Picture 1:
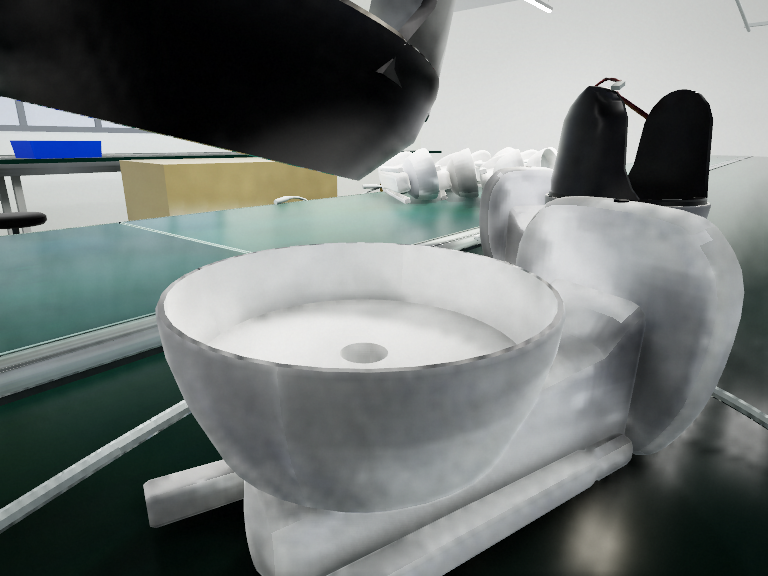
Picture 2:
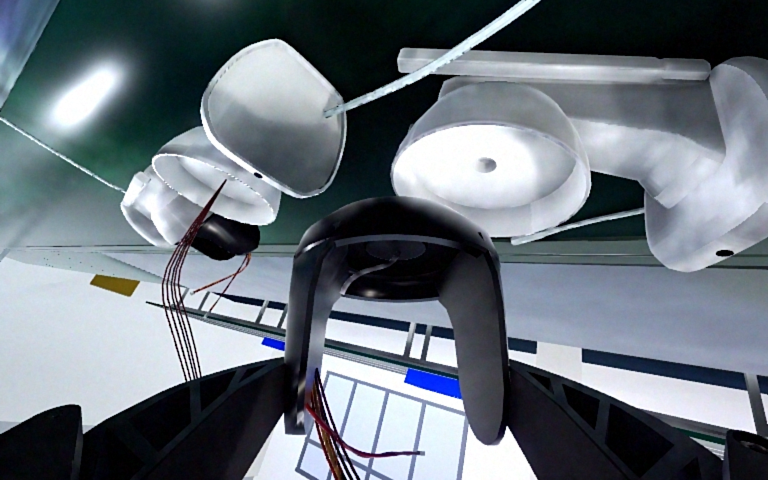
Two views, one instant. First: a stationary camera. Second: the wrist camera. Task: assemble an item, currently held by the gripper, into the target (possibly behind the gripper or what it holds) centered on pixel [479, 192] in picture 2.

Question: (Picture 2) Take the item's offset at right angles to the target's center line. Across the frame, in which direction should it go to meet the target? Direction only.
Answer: right

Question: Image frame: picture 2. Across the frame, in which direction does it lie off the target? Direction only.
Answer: left

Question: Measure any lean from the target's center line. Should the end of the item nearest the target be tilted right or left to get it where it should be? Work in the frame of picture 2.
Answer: right
